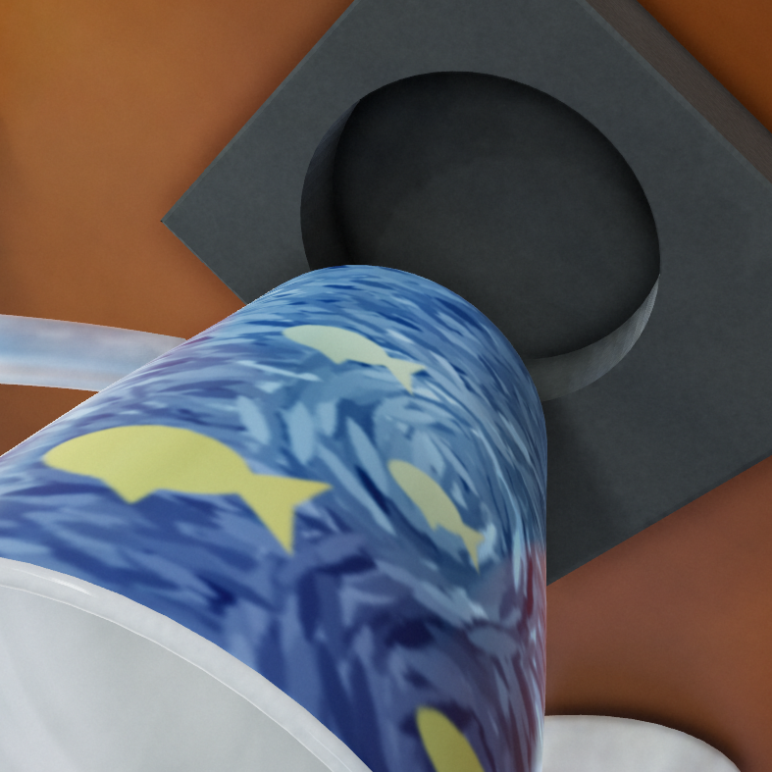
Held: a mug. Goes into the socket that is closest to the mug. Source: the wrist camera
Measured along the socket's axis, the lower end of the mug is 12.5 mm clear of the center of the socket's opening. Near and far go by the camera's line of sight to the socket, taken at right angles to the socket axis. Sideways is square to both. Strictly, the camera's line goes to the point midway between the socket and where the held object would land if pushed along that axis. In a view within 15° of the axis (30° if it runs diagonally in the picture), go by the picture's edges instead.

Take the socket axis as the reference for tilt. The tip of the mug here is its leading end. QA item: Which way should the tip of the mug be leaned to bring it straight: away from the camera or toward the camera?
The tip should be leaned 5° toward the camera.
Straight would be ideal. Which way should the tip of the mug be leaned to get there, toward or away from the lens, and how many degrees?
Toward the lens, 5°
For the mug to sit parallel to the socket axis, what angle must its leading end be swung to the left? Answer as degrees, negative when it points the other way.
0
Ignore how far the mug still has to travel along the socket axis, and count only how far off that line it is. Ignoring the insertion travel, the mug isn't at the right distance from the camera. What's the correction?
Bring it closer to the camera.
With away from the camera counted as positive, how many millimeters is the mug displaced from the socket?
35.0 mm
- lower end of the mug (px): (383, 411)
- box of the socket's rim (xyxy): [300, 71, 659, 405]
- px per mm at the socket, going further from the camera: 4.5
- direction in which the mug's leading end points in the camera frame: [0.32, -0.30, 0.90]
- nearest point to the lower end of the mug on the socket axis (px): (451, 278)
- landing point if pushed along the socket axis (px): (404, 376)
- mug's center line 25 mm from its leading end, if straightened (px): (336, 494)
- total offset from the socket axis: 35.0 mm
